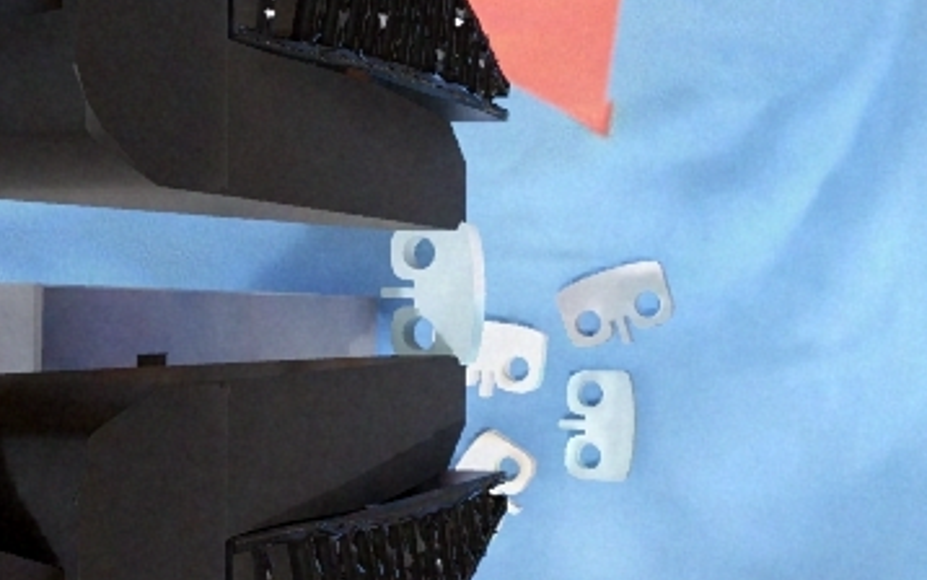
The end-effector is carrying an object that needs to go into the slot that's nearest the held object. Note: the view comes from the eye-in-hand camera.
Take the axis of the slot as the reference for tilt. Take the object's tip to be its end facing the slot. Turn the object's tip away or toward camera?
toward
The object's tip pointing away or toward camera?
away
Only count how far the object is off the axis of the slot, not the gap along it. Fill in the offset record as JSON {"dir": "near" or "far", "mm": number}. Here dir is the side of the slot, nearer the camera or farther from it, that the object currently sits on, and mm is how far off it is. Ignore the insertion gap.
{"dir": "far", "mm": 8.7}
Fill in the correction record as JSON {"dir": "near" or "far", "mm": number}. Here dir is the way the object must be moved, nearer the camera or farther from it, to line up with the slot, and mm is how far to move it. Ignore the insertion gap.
{"dir": "near", "mm": 8.7}
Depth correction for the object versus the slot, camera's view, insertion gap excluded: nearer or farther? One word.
nearer
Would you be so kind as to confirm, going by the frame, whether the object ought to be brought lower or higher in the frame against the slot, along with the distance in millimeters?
Lower, 19.2 mm
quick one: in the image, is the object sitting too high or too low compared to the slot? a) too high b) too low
a
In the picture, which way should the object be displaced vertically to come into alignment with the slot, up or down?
Down
